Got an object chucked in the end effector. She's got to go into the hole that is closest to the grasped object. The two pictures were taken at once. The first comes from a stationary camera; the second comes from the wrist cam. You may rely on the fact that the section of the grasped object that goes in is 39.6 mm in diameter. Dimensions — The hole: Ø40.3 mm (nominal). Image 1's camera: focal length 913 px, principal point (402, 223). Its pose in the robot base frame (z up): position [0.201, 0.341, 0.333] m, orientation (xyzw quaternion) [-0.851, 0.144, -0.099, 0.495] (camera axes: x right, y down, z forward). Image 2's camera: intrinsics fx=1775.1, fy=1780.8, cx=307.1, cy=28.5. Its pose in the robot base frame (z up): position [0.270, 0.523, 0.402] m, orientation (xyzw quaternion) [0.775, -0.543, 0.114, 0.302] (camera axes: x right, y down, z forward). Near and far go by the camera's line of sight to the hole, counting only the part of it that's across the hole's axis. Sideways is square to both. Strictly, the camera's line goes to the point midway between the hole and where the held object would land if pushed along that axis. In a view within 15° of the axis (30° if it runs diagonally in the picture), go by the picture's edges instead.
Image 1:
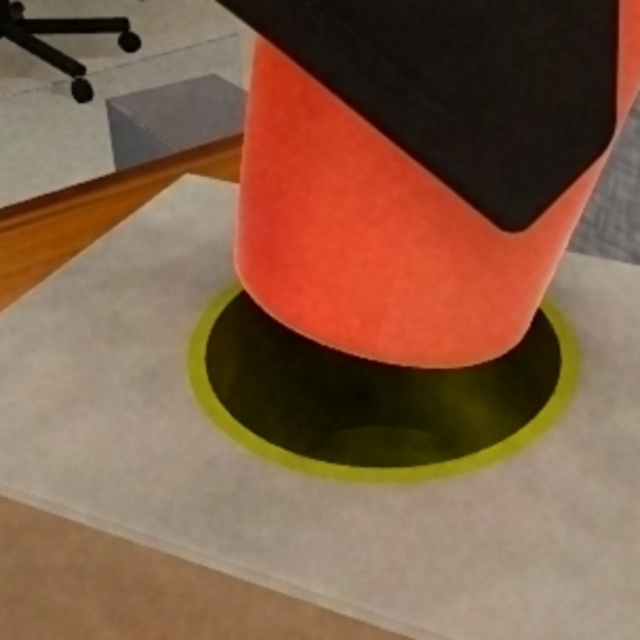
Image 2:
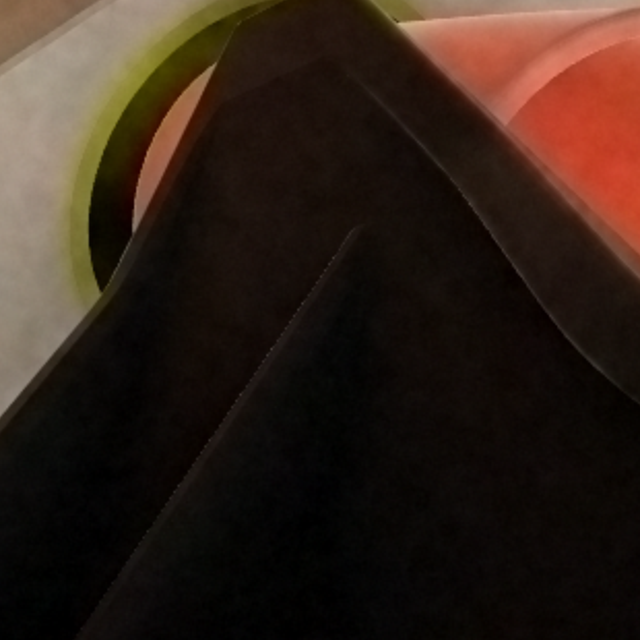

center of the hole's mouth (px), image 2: (277, 190)

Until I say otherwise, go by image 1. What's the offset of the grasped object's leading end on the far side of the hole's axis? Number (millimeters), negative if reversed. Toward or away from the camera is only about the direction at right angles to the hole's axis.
2

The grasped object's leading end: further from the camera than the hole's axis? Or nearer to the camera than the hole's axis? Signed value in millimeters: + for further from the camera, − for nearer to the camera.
2
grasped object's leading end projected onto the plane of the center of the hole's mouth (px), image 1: (377, 331)
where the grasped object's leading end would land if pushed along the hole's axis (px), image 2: (263, 188)
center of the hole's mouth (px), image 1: (383, 339)
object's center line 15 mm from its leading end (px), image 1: (410, 177)
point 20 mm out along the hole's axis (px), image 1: (386, 182)
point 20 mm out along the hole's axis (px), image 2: (389, 286)
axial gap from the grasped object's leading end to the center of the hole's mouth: 4 mm

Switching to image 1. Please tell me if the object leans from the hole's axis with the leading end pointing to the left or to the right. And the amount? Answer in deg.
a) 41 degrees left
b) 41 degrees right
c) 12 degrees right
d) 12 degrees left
d

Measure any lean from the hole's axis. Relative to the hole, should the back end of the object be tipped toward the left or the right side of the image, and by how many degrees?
Toward the left side, 12 degrees
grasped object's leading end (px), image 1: (378, 301)
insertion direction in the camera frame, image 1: [-0.03, 0.87, 0.49]

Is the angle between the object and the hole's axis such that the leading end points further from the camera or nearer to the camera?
nearer

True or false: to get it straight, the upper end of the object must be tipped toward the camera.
True
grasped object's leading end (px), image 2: (284, 205)
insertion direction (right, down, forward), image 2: [-0.50, -0.34, 0.79]
